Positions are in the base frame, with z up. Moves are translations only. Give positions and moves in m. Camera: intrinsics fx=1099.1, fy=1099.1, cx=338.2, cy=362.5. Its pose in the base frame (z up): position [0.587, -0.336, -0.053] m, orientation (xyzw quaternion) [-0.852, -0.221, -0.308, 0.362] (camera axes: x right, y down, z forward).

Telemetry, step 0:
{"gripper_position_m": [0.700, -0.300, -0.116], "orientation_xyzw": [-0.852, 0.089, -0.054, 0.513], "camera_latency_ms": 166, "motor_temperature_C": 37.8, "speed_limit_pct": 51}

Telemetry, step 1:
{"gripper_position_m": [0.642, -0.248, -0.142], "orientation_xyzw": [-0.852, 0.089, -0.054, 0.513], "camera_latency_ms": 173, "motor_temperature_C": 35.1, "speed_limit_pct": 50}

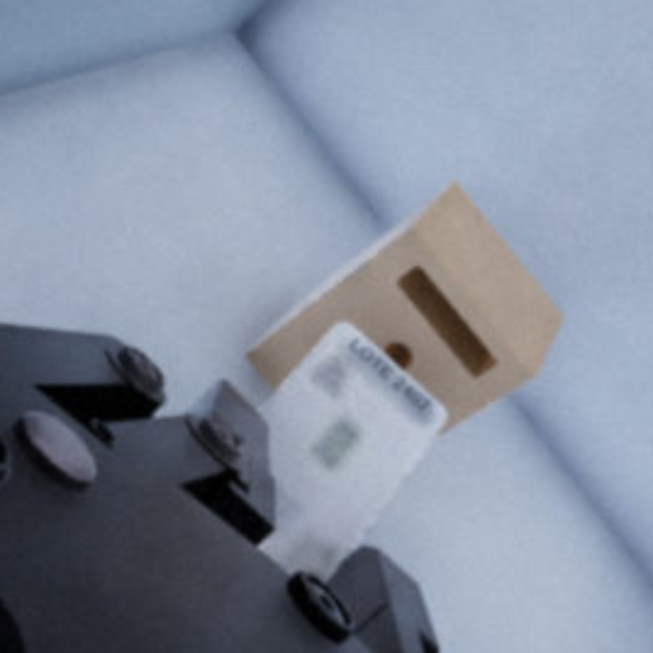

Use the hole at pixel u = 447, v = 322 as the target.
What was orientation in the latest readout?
[-0.852, 0.089, -0.054, 0.513]
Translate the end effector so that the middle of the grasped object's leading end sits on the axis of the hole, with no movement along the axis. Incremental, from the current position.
[0.004, -0.001, -0.004]
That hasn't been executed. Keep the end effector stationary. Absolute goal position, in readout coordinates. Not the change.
[0.642, -0.248, -0.142]
